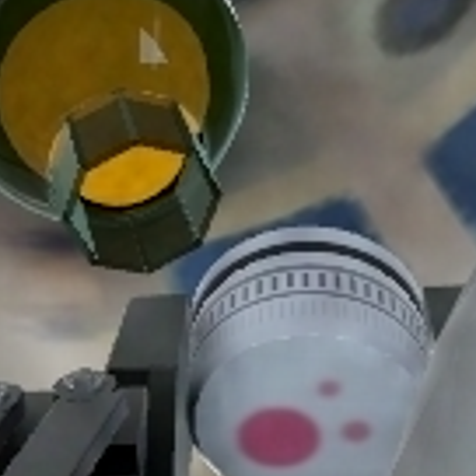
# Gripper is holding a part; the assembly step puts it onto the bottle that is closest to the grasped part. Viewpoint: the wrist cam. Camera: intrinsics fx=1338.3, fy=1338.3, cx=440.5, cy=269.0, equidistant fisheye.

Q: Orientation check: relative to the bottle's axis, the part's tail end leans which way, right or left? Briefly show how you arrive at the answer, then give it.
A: Leading end at (307, 321)
10 mm back along its center line: (309, 375)
If it were straight, that would be at (330, 372)
The difference has a component of 21.3 px left
At about 8.4 px/mm, that's 21.3 / 8.4 = 2.5 mm
Its tail end leans asin(2.5 / 10) = 14° that way, so its leading end points right
Final answer: left
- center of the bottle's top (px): (142, 208)
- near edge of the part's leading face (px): (276, 229)
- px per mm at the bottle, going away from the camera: 5.8
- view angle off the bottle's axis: 34°
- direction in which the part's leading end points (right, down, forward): [-0.09, -0.60, 0.79]
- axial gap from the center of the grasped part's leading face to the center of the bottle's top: 34.6 mm
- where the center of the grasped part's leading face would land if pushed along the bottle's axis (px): (243, 178)
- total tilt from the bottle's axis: 15°
